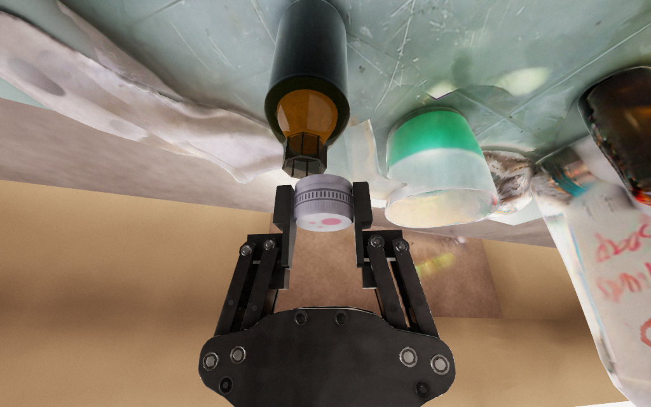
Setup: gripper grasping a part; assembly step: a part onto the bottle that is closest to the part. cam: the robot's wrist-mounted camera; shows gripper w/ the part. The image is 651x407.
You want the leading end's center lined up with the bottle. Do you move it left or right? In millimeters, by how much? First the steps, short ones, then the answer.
Leading end at (323, 188), bottle at (304, 168)
Gap along the axis ≈ 11.8 mm
Pushed straight on, it lands at (324, 169)
Its miss has a component of 19.8 px right
Scale that way ≈ 1.9 px/mm
Offset = 19.8 / 1.9 = 10.4 mm
Answer: 10.4 mm left

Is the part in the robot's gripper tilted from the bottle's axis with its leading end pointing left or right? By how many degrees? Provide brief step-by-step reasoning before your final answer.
Leading end at (323, 188)
10 mm back along its center line: (323, 206)
If it were straight, that would be at (323, 206)
The difference has a component of 0.4 px right
At about 2.05 px/mm, that's 0.4 / 2.05 = 0.2 mm
Its tail end leans asin(0.2 / 10) = 1° that way, so its leading end points left
Answer: 1° left

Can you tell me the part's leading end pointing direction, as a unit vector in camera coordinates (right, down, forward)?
[0.00, -0.91, 0.40]

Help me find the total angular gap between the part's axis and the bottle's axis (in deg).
2
